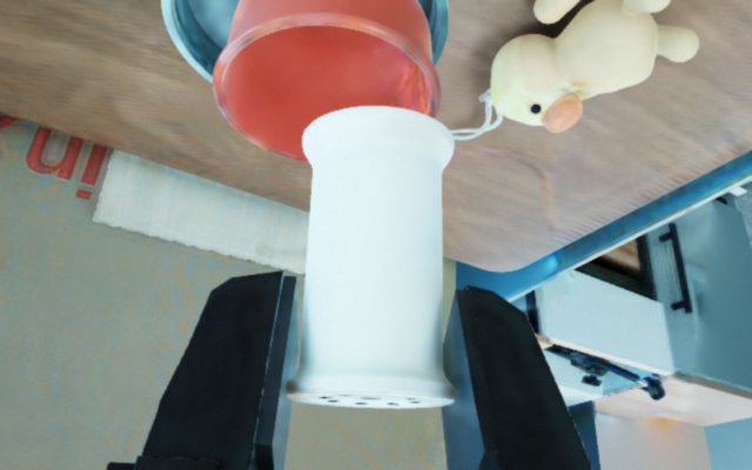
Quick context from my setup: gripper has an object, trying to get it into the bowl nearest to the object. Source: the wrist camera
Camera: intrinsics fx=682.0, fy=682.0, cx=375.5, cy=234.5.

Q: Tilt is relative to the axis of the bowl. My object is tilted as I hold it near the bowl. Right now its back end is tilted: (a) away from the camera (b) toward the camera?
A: a
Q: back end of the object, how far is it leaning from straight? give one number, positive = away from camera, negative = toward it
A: +9°
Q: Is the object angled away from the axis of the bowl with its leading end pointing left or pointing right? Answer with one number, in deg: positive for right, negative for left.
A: 0
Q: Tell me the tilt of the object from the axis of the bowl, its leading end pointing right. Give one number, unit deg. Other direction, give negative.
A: 0
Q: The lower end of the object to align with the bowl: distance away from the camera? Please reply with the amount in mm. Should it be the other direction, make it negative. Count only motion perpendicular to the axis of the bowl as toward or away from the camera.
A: 3.8
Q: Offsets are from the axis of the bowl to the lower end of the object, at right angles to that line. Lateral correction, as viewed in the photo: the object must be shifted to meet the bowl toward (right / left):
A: Left
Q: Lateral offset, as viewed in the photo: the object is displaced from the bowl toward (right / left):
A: Right
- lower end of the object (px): [378, 142]
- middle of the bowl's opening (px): [327, 103]
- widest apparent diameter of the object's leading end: 151 px
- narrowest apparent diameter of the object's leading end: 68 px
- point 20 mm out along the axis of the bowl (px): [322, 185]
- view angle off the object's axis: 64°
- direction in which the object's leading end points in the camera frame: [0.03, -0.95, 0.32]
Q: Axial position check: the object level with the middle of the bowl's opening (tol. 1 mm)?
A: no
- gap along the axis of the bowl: 12.1 mm
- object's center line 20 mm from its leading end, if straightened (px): [375, 233]
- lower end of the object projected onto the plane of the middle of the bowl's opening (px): [379, 94]
